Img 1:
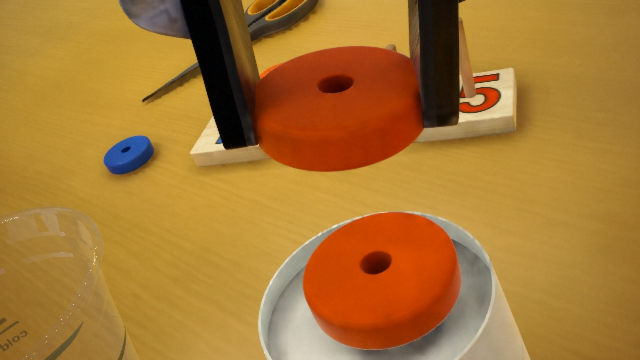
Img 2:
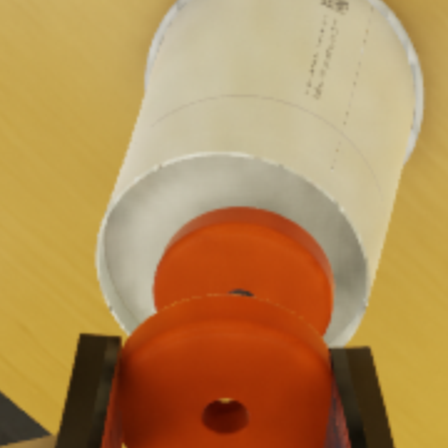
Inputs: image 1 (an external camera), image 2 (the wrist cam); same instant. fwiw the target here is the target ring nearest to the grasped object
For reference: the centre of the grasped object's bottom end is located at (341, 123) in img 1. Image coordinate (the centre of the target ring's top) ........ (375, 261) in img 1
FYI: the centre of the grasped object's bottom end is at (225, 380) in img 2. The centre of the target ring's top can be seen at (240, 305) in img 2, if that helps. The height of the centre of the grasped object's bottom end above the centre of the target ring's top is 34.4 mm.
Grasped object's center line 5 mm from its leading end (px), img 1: (338, 103)

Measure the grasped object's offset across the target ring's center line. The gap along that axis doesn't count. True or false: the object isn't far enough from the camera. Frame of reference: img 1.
False

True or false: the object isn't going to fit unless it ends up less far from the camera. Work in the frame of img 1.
True
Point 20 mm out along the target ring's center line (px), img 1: (352, 198)

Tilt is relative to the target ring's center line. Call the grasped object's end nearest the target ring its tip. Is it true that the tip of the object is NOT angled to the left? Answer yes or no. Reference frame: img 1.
no
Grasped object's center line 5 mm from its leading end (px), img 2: (225, 398)
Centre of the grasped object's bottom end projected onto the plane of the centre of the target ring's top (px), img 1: (381, 237)
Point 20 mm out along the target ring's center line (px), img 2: (225, 364)
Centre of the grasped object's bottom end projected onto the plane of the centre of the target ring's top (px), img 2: (252, 274)
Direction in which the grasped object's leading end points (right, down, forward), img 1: [0.15, 0.80, 0.59]

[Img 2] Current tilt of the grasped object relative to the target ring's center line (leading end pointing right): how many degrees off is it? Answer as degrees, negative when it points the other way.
-9
